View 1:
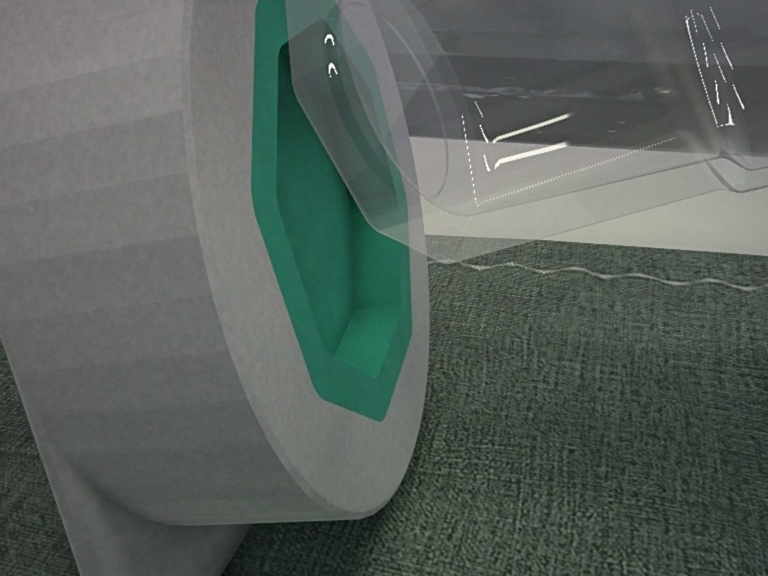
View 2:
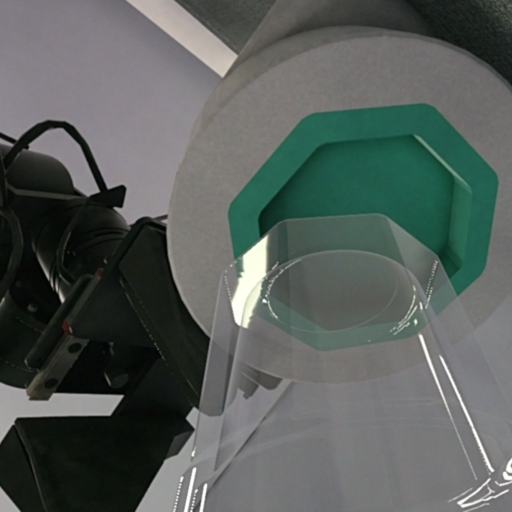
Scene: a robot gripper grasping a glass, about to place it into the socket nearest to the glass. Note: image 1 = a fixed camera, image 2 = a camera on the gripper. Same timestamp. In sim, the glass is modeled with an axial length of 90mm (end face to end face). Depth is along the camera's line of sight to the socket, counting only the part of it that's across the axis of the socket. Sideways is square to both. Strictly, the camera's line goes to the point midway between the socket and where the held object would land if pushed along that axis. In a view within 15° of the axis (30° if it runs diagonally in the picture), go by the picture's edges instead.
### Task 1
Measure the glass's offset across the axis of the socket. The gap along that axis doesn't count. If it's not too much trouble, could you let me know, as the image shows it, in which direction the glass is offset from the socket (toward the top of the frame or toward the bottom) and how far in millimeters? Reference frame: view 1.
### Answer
Toward the top of the frame, 17.4 mm

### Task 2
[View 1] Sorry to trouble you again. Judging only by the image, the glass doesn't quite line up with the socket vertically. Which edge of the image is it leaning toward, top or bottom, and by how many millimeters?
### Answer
Top, 17.4 mm

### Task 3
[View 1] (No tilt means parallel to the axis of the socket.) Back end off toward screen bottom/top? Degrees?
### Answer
Toward screen top, 12°

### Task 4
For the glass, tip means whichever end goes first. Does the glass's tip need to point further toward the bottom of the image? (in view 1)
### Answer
No

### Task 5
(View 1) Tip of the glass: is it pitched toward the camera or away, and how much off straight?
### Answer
Away, 12°

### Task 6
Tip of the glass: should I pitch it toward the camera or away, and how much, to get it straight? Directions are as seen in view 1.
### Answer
Toward, 12°
